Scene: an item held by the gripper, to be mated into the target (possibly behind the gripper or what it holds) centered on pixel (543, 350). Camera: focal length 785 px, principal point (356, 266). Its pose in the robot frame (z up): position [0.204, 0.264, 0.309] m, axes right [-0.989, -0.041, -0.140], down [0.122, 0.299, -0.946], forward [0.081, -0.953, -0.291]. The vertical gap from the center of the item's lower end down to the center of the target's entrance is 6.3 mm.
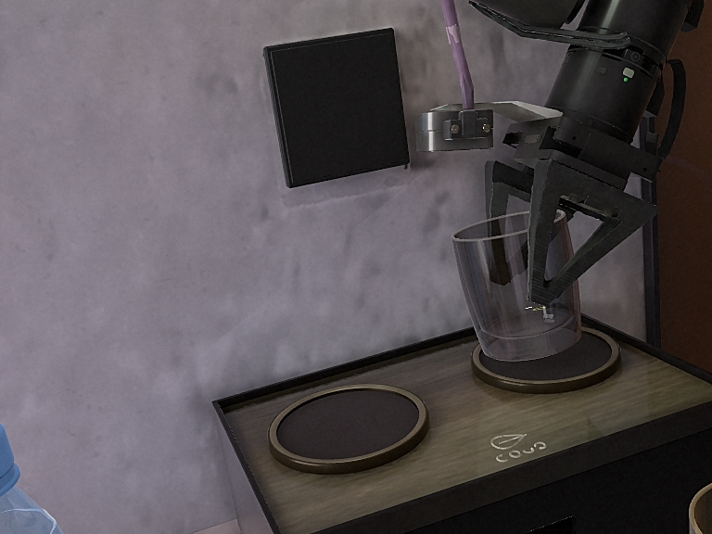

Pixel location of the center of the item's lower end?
(531, 343)
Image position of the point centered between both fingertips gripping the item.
(516, 290)
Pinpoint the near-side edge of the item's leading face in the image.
(532, 360)
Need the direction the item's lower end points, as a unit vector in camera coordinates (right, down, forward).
[0.24, 0.95, 0.18]
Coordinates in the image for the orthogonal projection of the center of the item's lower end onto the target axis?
(543, 341)
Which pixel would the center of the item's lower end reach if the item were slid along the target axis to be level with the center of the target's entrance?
(532, 352)
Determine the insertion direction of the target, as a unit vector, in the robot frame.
[0.00, 0.00, -1.00]
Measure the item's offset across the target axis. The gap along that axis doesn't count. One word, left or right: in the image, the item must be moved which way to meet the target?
right
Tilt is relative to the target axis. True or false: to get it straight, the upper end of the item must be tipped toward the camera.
True
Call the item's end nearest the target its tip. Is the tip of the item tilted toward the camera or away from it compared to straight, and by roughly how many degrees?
Toward the camera, 5°
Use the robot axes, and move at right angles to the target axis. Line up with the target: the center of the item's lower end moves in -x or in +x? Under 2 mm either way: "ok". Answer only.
-x
